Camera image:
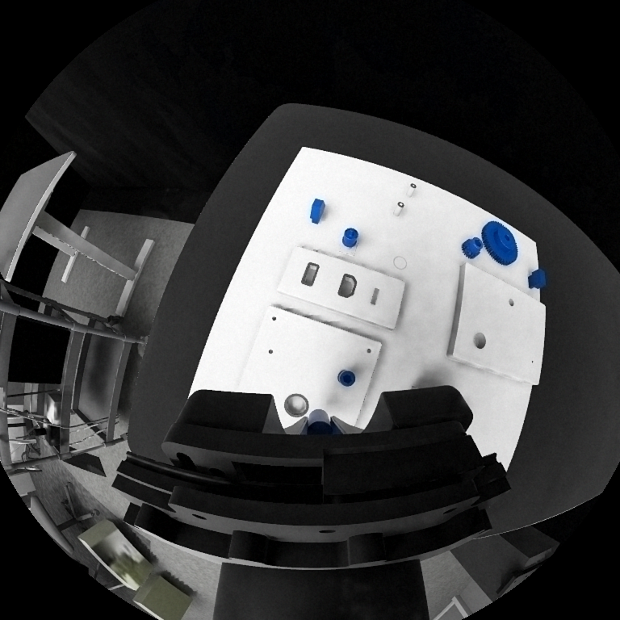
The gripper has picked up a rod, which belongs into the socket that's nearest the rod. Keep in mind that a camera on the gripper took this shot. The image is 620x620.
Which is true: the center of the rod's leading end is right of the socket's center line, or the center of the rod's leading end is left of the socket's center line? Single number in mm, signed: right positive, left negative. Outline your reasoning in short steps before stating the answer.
Leading end at (318, 418), socket at (296, 405)
Gap along the axis ≈ 17.4 mm
Pushed straight in, it lands at (318, 414)
Its miss has a component of 21.8 px right
Scale that way ≈ 1.15 px/mm
Offset = 21.8 / 1.15 = 19.0 mm
Answer: 19.0

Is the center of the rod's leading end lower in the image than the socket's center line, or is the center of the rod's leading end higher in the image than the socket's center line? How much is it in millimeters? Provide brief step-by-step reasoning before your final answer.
Leading end at (318, 418), socket at (296, 405)
Gap along the axis ≈ 17.4 mm
Pushed straight in, it lands at (318, 414)
Its miss has a component of 8.4 px down in the image
Scale that way ≈ 1.09 px/mm
Offset = 8.4 / 1.09 = 7.7 mm
Answer: Lower, 7.7 mm

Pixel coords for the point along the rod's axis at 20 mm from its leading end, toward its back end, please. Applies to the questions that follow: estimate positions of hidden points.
(318, 423)

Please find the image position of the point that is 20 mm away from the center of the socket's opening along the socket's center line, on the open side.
(294, 409)

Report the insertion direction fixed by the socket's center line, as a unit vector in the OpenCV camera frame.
[0.02, 0.23, 0.97]

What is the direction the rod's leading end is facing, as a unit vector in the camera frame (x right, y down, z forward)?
[0.02, 0.26, 0.97]

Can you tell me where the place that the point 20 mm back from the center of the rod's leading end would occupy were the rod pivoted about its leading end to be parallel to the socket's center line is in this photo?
(319, 424)

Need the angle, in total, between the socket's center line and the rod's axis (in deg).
2°
